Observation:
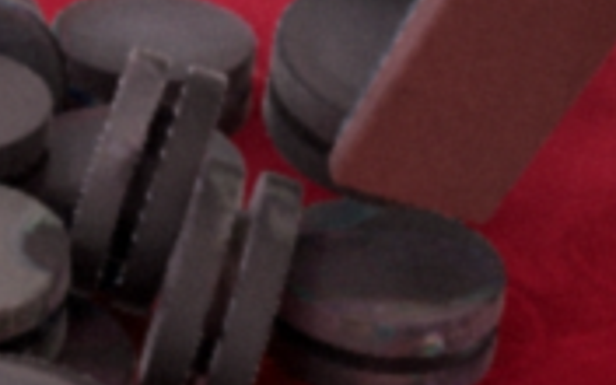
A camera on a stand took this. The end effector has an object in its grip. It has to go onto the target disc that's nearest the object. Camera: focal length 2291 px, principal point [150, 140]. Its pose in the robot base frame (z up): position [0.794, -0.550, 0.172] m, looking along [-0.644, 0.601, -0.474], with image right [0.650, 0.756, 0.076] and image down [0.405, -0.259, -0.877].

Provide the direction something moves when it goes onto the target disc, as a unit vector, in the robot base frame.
[0.00, 0.00, -1.00]
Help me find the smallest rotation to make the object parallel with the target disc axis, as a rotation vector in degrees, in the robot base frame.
[-7, -10, 0]
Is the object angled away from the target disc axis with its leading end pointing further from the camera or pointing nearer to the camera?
Further
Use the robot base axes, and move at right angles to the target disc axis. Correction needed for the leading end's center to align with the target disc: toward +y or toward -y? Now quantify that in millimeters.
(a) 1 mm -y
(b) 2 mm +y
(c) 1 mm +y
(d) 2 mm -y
b
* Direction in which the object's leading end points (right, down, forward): [-0.09, 0.75, 0.65]
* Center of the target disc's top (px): [385, 258]
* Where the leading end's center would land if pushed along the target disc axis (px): [369, 259]
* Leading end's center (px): [388, 125]
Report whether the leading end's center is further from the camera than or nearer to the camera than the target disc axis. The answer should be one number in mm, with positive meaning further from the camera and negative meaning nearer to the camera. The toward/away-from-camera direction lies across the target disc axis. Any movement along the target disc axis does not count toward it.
-1
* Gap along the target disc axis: 21 mm
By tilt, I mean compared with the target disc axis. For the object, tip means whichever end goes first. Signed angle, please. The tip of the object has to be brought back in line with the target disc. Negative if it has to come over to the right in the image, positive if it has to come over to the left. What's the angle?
-3°
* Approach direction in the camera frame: [-0.08, 0.88, 0.47]
